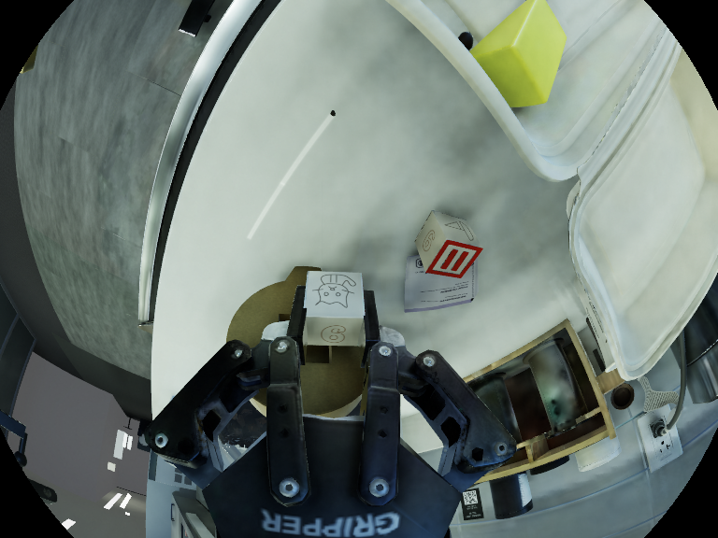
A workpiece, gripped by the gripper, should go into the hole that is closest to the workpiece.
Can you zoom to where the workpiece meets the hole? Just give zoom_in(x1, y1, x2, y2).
zoom_in(240, 230, 410, 400)
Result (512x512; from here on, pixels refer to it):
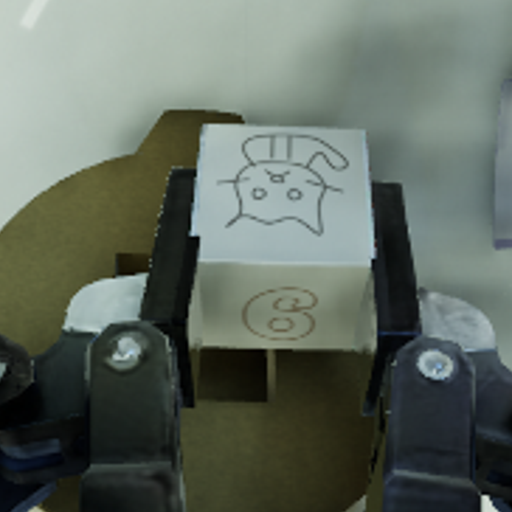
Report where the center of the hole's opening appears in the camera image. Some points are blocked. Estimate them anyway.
(191, 325)
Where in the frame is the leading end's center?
(278, 283)
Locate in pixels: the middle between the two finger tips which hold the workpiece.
(281, 214)
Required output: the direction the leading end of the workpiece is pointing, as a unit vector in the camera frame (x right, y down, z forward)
[-0.10, 0.69, 0.72]
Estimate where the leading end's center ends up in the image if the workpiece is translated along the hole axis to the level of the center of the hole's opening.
(273, 310)
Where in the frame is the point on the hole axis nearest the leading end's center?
(190, 298)
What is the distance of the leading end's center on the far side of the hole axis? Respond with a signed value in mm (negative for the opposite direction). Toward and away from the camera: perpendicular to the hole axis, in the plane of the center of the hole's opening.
5.3
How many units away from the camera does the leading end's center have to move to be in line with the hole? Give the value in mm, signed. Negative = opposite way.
-5.3
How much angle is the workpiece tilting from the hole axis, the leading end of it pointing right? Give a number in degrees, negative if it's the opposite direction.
4
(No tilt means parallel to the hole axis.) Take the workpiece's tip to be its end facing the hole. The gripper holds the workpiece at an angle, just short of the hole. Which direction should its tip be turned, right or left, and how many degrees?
Left, 4 degrees
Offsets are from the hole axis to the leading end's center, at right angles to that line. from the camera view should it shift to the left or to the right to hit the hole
to the left
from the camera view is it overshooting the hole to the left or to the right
to the right
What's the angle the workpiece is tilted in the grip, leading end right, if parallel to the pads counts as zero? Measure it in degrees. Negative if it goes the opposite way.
1
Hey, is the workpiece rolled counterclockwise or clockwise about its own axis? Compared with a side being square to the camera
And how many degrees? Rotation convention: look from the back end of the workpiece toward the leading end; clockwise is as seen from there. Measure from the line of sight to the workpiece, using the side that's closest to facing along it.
counterclockwise, 2°
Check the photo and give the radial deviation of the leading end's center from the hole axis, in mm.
17.6 mm
